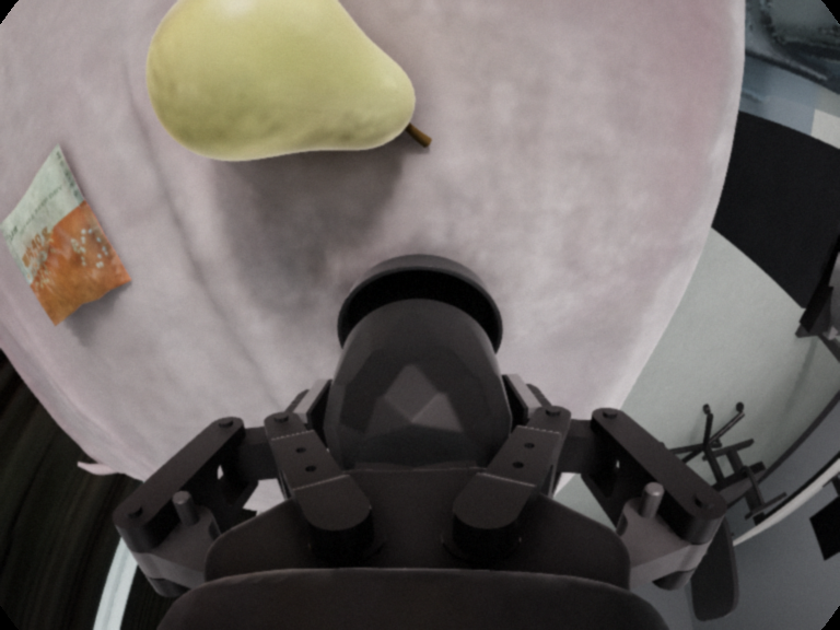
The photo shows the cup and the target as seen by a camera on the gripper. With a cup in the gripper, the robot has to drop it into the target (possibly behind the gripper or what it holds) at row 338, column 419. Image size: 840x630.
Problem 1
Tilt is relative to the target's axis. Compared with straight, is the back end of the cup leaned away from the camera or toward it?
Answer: Toward the camera
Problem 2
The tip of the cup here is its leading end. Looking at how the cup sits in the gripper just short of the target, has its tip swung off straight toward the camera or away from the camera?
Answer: Its tip has swung 15° away from the camera.
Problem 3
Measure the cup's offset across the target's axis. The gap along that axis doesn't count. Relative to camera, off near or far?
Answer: Far
